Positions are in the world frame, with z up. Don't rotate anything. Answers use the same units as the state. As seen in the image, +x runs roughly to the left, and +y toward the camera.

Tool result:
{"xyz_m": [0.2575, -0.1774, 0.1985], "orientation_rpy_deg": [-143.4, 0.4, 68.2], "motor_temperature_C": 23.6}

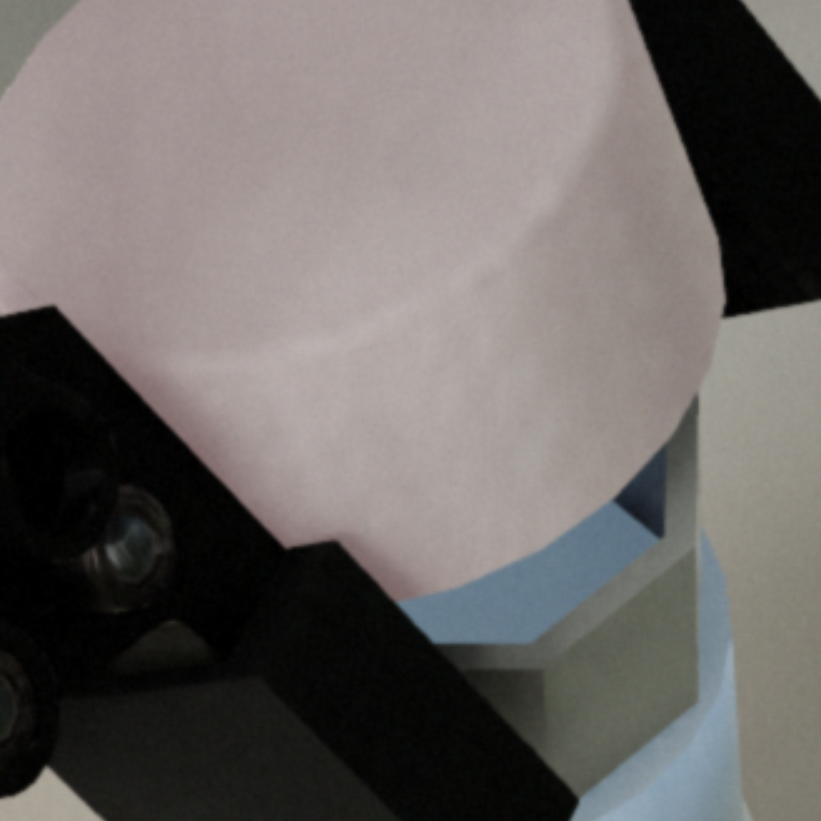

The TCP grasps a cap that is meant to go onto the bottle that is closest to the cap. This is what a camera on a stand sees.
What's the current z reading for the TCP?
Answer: 0.1985

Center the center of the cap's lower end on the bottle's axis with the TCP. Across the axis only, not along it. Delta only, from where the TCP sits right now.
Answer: [-0.0017, 0.0010, 0.0000]

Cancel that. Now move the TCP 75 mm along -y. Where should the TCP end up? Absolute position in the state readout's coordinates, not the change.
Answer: [0.2575, -0.2524, 0.1985]
